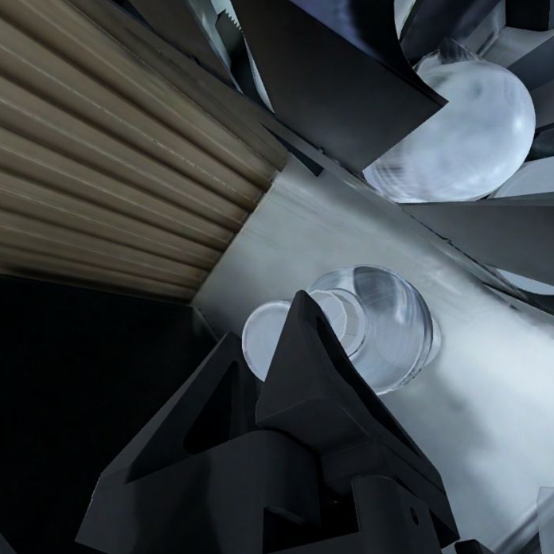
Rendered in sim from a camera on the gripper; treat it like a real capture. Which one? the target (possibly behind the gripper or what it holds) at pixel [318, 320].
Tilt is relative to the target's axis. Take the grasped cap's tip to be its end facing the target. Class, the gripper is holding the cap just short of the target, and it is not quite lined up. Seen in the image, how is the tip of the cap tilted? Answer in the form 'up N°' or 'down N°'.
up 5.8°

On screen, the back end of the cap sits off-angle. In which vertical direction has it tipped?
Down

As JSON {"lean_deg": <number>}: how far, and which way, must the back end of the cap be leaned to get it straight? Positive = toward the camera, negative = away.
{"lean_deg": -7.3}

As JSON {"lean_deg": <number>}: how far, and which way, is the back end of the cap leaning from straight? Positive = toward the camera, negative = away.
{"lean_deg": 7.3}

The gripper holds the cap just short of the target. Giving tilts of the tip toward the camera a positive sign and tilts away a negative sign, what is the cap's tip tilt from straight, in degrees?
-7.3°

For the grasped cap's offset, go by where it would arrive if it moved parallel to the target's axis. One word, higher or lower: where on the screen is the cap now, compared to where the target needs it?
lower

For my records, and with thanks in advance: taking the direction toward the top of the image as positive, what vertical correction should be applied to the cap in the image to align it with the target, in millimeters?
+11.6 mm

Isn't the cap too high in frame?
No
